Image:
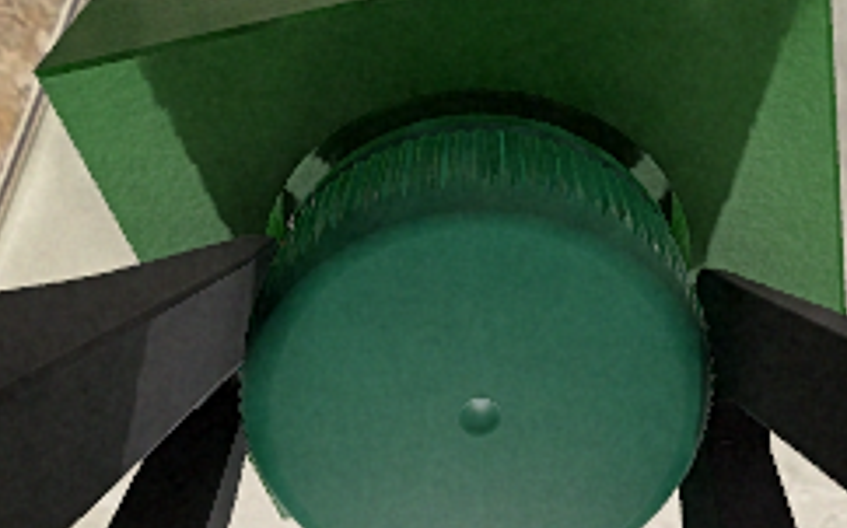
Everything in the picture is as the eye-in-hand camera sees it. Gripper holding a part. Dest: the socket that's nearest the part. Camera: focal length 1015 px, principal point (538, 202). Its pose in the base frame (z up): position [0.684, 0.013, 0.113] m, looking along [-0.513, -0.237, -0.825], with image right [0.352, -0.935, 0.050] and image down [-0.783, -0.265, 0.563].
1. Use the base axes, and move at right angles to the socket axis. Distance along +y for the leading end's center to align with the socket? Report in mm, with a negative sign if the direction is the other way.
0

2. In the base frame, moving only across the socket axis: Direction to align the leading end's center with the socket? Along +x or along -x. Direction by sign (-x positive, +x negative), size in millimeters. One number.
-1

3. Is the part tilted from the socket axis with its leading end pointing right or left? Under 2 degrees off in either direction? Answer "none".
none

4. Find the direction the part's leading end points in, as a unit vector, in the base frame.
[-0.22, -0.06, -0.97]

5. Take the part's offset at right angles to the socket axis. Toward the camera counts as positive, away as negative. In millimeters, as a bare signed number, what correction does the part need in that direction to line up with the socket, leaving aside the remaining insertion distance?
1

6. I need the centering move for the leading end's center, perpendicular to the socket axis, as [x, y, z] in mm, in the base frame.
[0.7, 0.2, 0.0]

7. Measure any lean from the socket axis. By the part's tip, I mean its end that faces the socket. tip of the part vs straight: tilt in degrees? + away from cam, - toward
+13°
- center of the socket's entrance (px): (479, 276)
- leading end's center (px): (479, 314)
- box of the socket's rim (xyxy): [265, 88, 688, 424]
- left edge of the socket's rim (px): (265, 277)
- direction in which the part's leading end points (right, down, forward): [-0.07, -0.36, 0.93]
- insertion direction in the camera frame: [-0.05, -0.56, 0.82]
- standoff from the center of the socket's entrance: 5 mm
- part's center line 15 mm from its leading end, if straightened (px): (480, 421)
